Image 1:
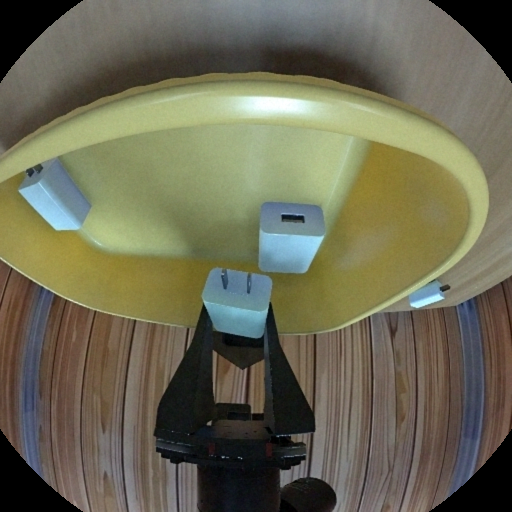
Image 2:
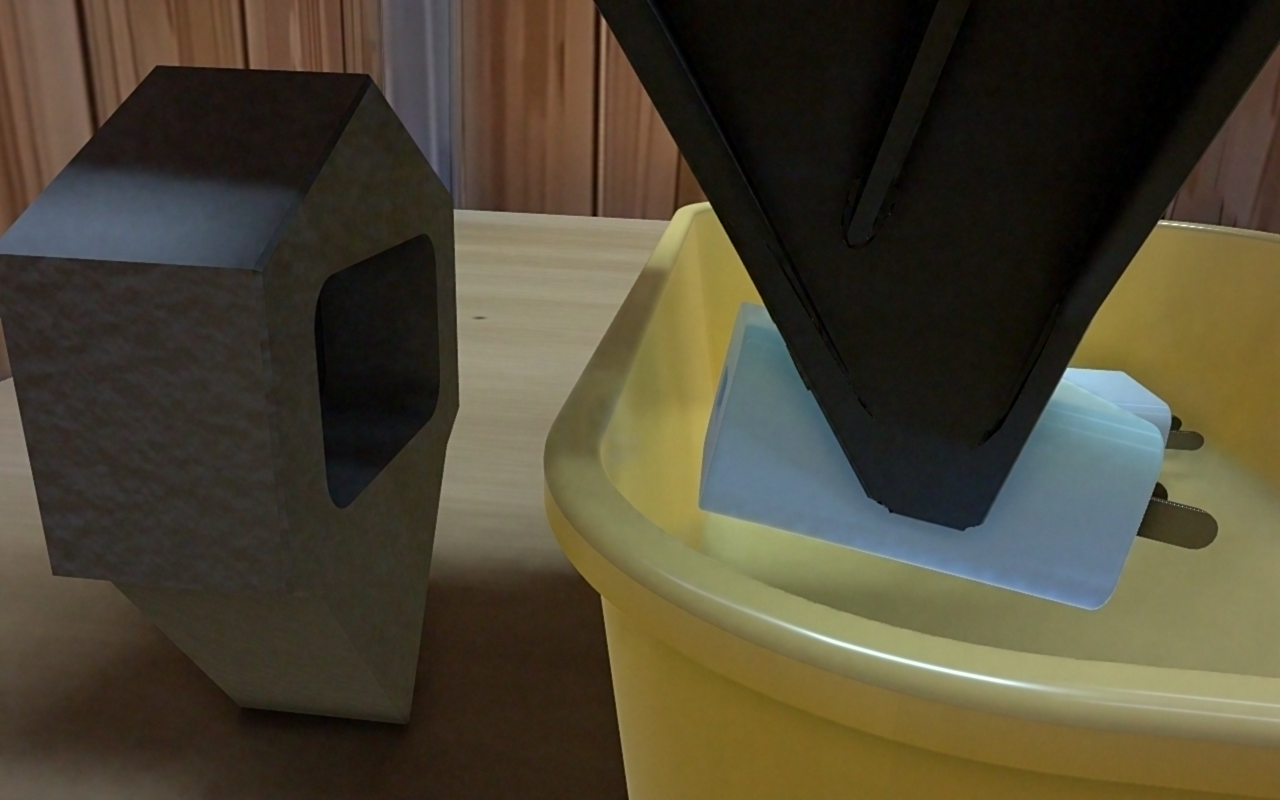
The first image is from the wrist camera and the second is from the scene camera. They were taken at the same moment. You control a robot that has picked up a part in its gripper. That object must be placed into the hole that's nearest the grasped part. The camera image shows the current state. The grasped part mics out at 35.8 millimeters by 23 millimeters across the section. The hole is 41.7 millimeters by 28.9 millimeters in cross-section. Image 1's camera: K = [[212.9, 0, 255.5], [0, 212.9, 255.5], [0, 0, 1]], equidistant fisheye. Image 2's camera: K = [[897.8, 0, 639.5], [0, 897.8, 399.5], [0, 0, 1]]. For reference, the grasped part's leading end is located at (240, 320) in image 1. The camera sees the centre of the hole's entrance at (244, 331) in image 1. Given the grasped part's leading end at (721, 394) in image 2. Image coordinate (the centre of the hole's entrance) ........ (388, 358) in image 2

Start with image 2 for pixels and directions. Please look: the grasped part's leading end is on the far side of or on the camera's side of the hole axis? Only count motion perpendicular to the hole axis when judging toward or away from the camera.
Far side
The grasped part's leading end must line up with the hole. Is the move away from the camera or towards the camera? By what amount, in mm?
Towards, 2 mm
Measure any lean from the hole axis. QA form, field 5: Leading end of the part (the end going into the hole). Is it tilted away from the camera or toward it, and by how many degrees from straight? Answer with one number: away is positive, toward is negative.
-2°
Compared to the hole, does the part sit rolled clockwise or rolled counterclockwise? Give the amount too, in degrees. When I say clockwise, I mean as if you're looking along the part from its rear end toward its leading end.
Clockwise, 7 degrees
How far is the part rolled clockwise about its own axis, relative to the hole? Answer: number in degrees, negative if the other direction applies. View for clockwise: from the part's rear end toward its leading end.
7
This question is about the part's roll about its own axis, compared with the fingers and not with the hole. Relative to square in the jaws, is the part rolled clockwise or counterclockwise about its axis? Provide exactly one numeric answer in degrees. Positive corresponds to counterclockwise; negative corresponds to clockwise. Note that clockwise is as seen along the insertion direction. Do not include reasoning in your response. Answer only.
-10
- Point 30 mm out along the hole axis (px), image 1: (242, 326)
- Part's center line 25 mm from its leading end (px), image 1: (239, 306)
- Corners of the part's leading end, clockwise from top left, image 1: (220, 302), (267, 310), (262, 339), (212, 330)
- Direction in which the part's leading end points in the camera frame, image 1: [-0.03, 0.62, 0.78]
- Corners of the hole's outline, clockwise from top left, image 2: (310, 284), (434, 227), (441, 407), (330, 525)
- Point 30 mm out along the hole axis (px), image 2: (609, 373)
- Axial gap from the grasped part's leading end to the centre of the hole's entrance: 45 mm
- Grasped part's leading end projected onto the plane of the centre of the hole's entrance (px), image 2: (392, 371)
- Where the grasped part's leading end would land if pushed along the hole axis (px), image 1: (243, 329)
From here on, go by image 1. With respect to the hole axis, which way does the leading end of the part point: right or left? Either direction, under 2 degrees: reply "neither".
neither
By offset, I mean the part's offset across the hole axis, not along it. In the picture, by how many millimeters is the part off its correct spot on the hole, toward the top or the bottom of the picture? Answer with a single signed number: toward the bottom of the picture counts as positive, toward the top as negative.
-2 mm
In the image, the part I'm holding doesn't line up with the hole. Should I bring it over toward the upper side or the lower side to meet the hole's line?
lower
